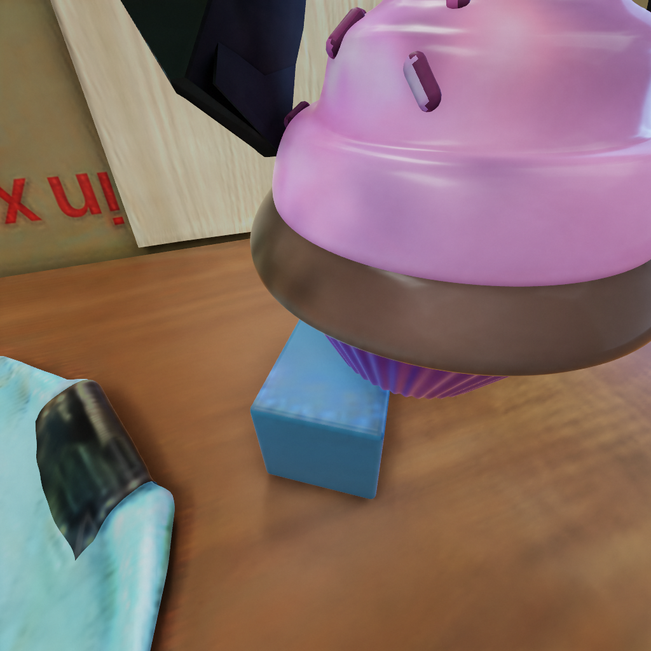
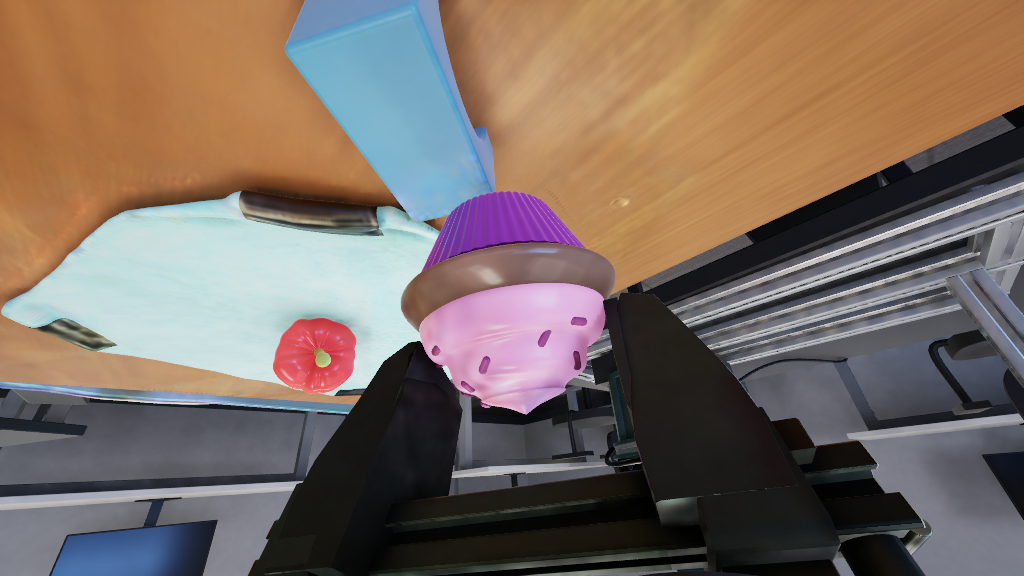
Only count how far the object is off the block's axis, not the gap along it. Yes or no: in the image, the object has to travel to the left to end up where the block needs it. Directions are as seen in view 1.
Yes
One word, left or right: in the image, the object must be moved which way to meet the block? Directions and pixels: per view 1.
left
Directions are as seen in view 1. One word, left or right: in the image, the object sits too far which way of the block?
right
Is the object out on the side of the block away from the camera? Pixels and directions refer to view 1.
No
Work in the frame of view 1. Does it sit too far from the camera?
No.
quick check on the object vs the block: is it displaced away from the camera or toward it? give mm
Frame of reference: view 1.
toward the camera, 19 mm
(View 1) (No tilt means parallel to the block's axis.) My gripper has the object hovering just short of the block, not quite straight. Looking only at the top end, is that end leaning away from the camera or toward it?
Toward the camera.
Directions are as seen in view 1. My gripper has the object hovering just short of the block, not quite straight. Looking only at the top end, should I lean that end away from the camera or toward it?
Away from the camera.
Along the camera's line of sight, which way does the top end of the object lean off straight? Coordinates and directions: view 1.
Toward the camera
